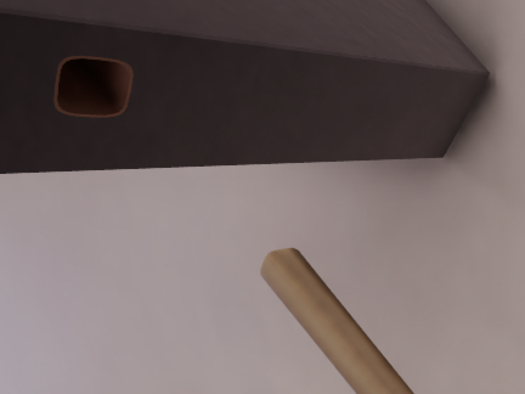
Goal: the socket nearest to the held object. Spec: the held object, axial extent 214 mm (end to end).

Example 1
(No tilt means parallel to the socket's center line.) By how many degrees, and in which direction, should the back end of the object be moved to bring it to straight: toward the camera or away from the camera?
1.8°, toward the camera
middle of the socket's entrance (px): (94, 88)
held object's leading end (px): (277, 260)
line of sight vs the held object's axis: 61.3°
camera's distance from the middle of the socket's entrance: 10.0 cm
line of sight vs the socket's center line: 44.1°
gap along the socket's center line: 30.9 mm
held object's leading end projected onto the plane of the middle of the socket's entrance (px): (125, 70)
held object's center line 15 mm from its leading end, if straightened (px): (356, 359)
